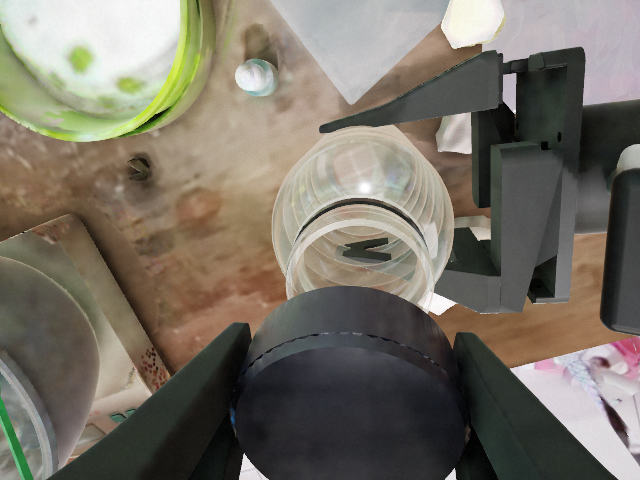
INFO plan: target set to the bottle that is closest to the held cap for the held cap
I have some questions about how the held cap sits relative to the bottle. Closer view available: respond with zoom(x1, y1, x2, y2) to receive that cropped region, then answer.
zoom(240, 100, 610, 470)
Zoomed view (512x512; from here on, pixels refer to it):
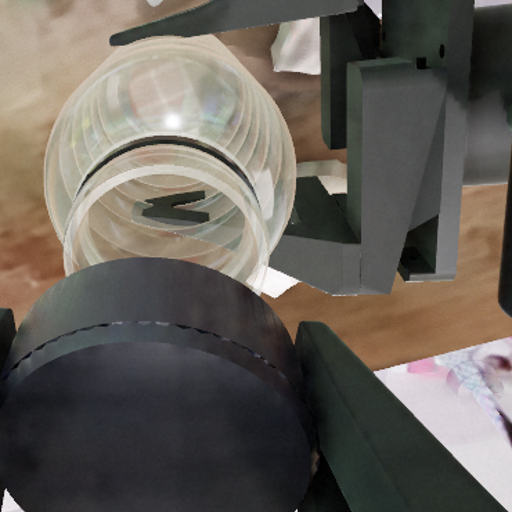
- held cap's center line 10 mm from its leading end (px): (148, 438)
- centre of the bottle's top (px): (163, 262)
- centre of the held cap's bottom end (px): (151, 378)
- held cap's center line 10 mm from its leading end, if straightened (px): (149, 431)
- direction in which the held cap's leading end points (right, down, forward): [0.10, -0.43, 0.90]
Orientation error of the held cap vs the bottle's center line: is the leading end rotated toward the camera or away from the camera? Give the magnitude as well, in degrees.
toward, 6.2 deg
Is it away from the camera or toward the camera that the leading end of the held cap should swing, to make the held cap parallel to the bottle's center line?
away
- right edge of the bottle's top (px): (268, 268)
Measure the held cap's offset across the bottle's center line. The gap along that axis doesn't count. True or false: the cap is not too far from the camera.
False
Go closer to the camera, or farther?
Closer.
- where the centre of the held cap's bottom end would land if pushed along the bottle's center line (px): (156, 280)
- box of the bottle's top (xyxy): [63, 164, 268, 350]
